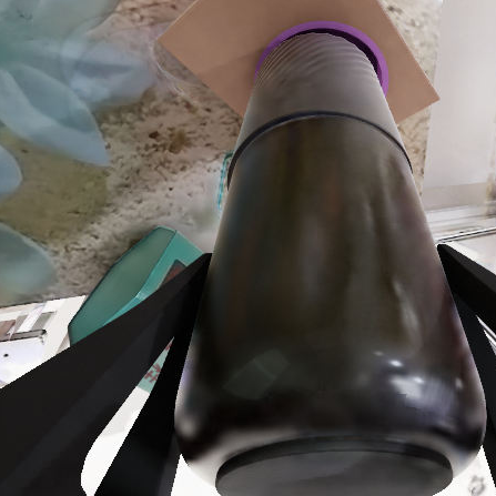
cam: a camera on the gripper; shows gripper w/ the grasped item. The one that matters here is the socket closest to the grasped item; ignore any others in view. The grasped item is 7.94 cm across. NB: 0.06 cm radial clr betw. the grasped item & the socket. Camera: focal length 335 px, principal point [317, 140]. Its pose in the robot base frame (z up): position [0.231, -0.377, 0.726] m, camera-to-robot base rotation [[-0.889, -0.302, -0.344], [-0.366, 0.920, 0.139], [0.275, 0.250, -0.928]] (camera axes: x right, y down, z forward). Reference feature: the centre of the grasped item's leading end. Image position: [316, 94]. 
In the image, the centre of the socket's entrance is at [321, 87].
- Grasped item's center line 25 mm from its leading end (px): [317, 113]
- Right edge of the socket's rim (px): [382, 84]
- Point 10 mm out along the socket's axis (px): [322, 95]
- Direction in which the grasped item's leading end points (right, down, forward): [-0.02, -0.55, 0.84]
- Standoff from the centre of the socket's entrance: 8 mm
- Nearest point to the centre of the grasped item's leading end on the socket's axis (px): [322, 94]
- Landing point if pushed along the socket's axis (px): [316, 88]
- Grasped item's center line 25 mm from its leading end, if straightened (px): [317, 116]

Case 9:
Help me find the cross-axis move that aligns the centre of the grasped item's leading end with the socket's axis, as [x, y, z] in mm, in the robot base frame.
[-3.1, -1.5, 1.0]

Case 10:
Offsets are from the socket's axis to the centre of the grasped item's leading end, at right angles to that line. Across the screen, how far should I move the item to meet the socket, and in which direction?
4 mm to the right

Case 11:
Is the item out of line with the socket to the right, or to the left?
left

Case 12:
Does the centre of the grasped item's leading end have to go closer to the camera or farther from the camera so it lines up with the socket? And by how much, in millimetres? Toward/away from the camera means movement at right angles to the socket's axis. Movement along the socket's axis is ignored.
0 mm

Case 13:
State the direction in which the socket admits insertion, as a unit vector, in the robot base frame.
[-0.06, -0.46, -0.89]

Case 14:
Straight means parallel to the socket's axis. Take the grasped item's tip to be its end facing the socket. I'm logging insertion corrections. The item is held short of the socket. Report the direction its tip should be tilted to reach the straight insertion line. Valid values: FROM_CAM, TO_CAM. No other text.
TO_CAM

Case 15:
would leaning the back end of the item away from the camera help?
yes

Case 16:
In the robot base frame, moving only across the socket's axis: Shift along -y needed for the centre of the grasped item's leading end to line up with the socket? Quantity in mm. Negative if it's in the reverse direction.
1

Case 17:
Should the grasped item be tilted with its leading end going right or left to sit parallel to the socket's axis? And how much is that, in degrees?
0°

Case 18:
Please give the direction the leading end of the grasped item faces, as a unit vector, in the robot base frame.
[-0.11, -0.38, -0.92]
